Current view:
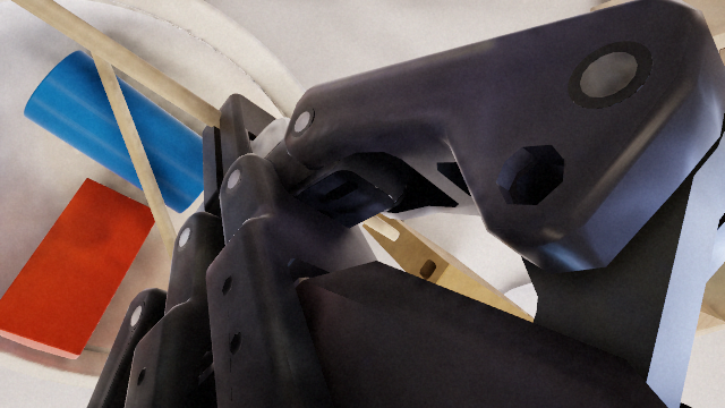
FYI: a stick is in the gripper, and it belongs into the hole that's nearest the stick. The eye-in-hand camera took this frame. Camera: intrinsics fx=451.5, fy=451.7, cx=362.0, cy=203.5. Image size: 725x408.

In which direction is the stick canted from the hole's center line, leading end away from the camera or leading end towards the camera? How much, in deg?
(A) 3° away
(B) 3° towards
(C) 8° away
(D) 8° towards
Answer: C

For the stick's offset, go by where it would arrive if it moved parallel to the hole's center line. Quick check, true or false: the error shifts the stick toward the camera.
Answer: False

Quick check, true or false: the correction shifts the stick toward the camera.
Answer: True

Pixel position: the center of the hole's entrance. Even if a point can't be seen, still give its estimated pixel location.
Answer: x=427, y=269

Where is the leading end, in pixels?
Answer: x=394, y=234

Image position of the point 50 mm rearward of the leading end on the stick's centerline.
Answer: x=272, y=155

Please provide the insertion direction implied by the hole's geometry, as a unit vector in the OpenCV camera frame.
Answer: [0.77, 0.51, 0.39]

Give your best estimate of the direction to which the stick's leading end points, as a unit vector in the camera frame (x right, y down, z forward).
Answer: [0.71, 0.47, 0.51]

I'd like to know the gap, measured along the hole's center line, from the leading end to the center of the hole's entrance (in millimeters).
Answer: 17.0 mm

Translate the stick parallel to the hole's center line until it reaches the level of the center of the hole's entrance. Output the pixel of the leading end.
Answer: x=430, y=258

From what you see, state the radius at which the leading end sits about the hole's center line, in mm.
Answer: 4.3 mm
